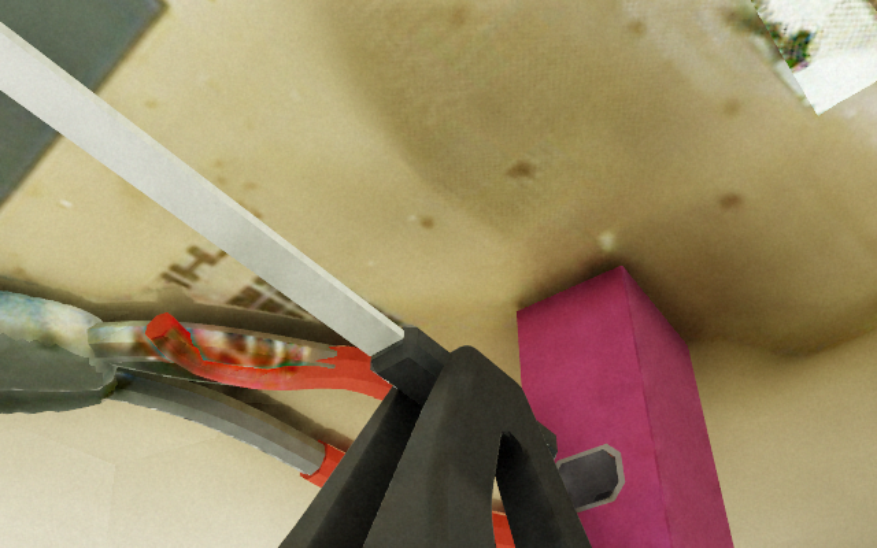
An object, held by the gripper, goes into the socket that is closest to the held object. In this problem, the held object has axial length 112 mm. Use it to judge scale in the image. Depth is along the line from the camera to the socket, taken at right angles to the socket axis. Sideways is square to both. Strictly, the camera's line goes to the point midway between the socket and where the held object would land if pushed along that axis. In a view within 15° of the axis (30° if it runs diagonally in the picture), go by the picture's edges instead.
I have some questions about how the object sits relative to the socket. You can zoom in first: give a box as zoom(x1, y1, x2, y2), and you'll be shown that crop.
zoom(490, 388, 650, 548)
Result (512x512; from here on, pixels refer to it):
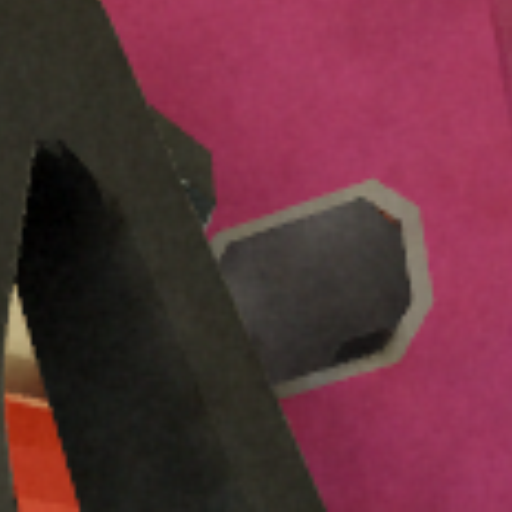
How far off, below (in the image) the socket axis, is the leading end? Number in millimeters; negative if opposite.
+2.1
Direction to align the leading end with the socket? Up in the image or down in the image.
up
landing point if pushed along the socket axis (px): [282, 327]
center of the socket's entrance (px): [303, 295]
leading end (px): [157, 221]
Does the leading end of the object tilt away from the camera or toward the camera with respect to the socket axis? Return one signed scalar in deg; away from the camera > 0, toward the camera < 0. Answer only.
-4.0
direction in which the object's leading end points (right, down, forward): [0.65, 0.54, 0.54]
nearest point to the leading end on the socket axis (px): [180, 187]
